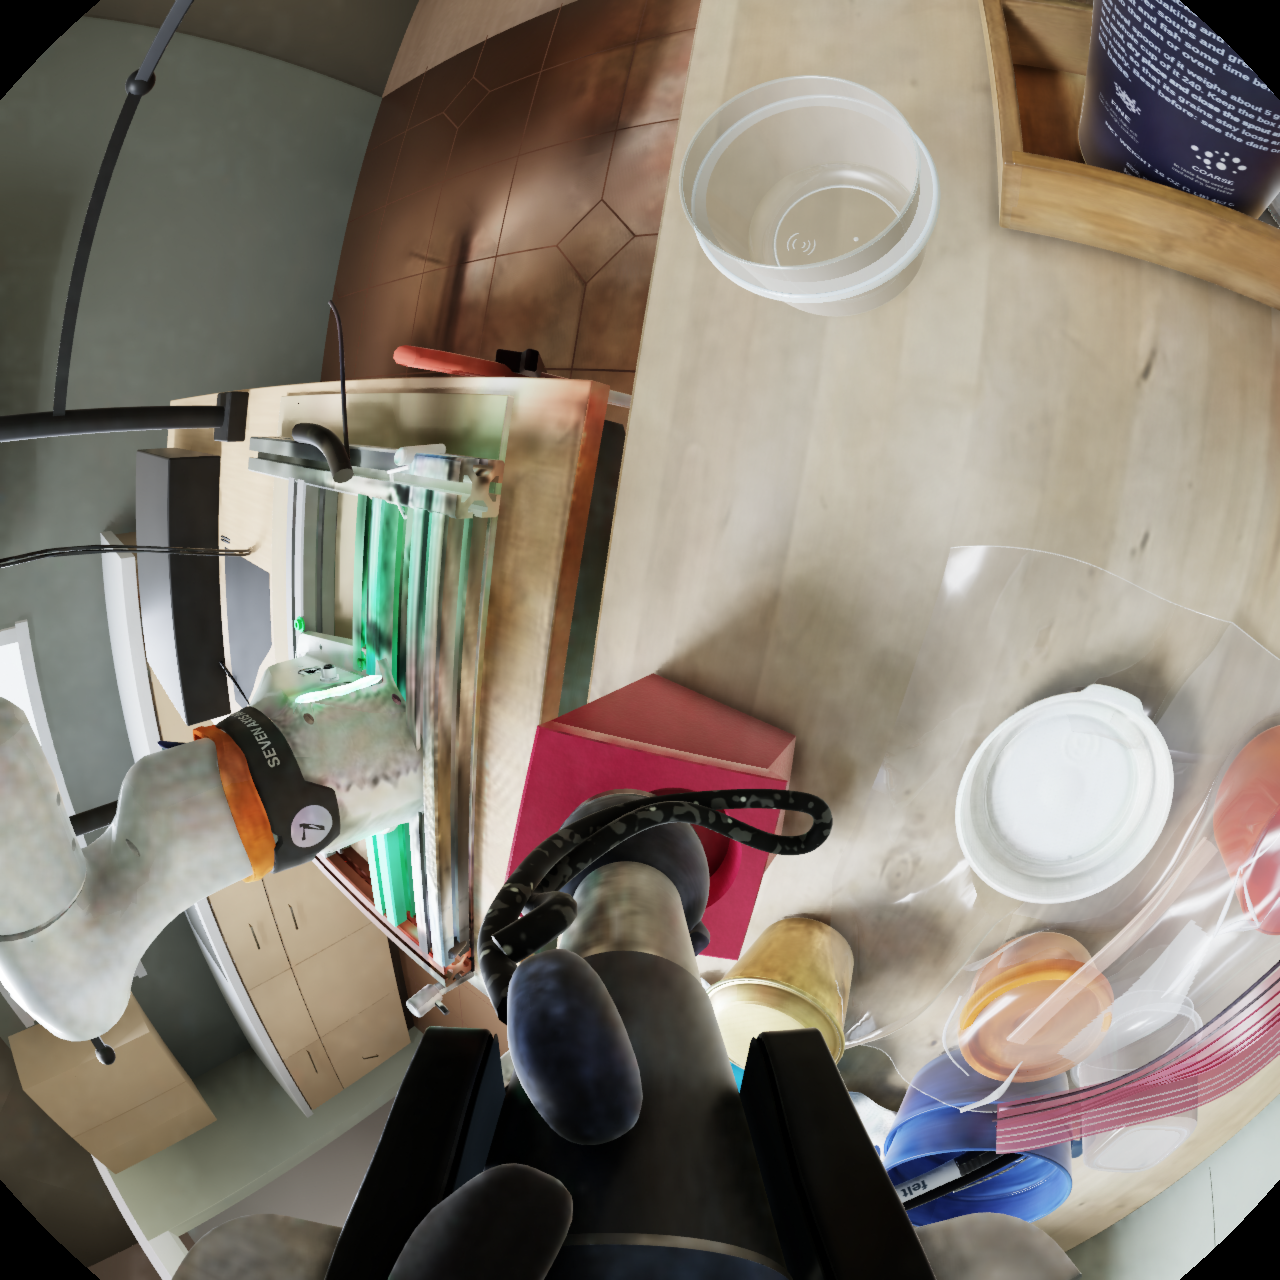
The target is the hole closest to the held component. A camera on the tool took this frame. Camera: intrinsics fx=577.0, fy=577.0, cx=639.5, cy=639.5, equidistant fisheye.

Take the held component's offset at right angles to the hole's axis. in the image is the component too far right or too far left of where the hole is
too far left

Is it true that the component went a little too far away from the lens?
No
